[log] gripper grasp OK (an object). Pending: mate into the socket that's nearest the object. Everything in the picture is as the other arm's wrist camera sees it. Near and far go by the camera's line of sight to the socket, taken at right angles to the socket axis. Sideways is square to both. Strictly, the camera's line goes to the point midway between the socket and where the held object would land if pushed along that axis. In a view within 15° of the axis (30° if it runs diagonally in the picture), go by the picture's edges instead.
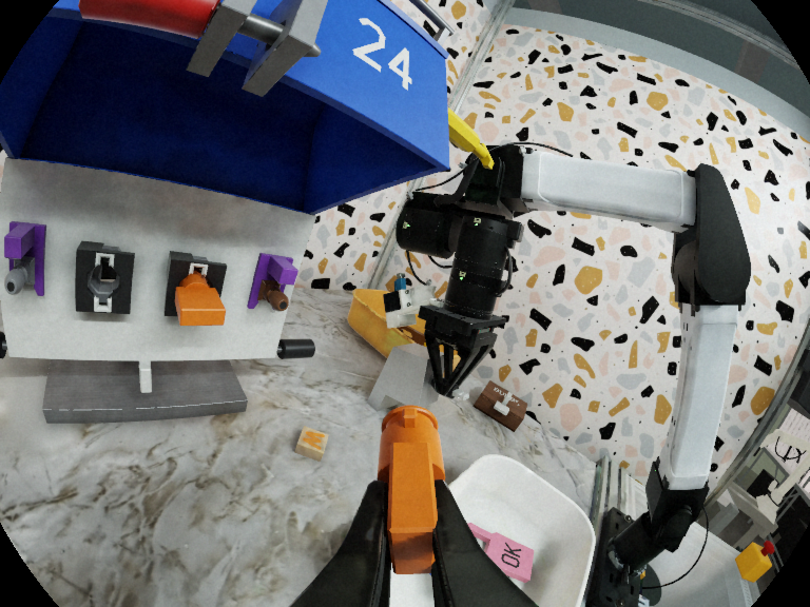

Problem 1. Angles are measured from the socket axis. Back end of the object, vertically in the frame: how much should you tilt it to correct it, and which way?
2.6°, up

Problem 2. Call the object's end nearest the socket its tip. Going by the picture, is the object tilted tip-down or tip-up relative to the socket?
tip-up
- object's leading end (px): [432, 381]

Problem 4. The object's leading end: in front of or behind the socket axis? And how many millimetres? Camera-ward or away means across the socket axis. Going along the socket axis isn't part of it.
Hard to tell from this view: somewhere between 7.0 mm in front and 6.0 mm behind. I'd look again from closer, or from another side.
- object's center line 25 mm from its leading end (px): [449, 389]
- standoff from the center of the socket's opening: 1.3 mm

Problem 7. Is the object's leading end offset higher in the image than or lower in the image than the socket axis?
lower

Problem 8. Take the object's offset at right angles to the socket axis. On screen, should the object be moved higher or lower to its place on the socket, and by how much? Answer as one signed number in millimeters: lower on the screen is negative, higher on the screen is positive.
+3.9 mm
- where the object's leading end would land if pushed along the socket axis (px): [431, 381]
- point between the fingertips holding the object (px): [445, 391]
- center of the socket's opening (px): [433, 378]
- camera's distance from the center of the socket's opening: 39.6 cm
